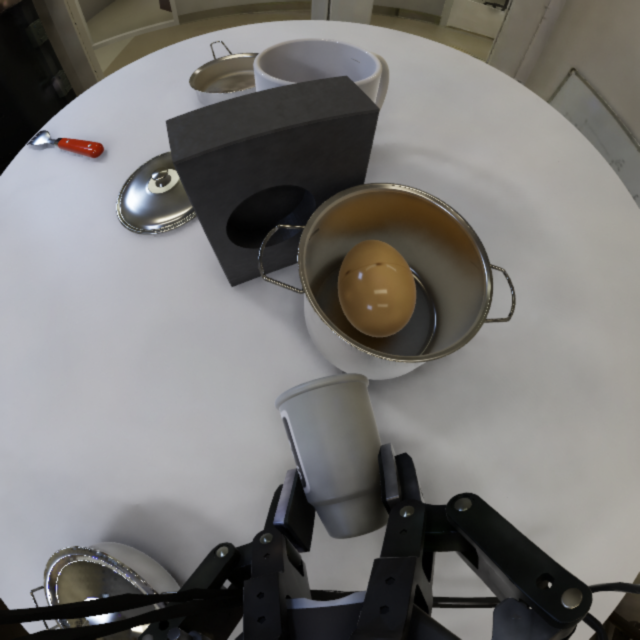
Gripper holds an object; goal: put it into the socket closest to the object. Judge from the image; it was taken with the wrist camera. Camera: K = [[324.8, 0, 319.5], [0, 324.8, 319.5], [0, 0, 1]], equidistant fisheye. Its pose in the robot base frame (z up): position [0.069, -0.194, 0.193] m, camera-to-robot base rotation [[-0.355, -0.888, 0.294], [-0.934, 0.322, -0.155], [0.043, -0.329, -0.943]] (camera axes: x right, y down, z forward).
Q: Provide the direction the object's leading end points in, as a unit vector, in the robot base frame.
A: [0.98, -0.11, -0.15]
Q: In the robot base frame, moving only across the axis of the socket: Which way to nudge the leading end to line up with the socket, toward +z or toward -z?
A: +z
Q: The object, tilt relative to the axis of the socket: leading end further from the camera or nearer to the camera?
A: further
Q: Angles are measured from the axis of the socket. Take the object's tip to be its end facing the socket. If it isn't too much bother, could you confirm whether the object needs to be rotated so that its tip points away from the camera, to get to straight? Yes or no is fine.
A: No
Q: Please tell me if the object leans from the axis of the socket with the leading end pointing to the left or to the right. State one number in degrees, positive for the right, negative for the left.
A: 7
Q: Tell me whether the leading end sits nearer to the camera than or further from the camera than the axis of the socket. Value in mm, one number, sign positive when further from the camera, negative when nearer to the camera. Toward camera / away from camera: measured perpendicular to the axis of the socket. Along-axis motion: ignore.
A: 19.2
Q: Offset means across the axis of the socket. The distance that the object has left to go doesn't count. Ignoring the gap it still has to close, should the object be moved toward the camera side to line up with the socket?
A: Yes
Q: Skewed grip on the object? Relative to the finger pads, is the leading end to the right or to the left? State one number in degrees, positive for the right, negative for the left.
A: -1
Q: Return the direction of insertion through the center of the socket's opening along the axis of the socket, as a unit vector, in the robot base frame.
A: [1.00, 0.03, 0.00]
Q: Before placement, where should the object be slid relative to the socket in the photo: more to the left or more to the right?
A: It should be slid more to the right.
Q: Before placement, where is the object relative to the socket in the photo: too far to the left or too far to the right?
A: It's too far to the left.
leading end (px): (320, 389)
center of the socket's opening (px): (272, 219)
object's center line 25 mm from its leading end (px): (334, 439)
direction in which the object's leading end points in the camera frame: [-0.26, -0.86, 0.45]
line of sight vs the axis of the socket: 54°
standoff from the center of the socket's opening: 86.7 mm
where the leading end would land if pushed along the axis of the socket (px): (261, 245)
